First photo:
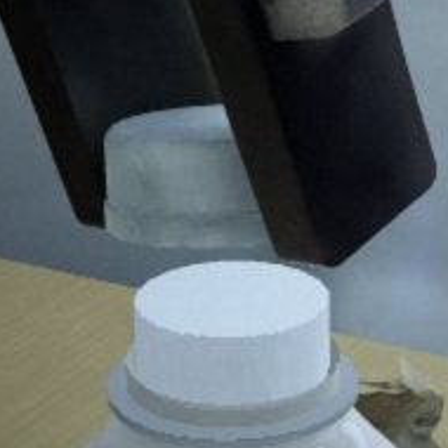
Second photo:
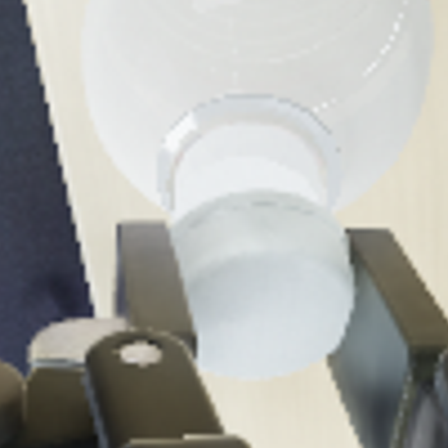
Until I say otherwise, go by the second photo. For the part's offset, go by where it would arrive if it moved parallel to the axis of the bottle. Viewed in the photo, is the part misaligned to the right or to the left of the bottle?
Right
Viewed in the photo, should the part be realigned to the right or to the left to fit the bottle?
Left
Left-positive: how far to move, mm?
1.0 mm
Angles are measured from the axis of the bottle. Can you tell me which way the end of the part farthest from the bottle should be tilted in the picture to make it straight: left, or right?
Left
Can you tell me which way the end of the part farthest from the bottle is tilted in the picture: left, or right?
Right
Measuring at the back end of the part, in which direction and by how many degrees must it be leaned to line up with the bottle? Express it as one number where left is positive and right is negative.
+8°
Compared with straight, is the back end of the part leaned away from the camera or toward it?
Away from the camera
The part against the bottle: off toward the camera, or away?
away
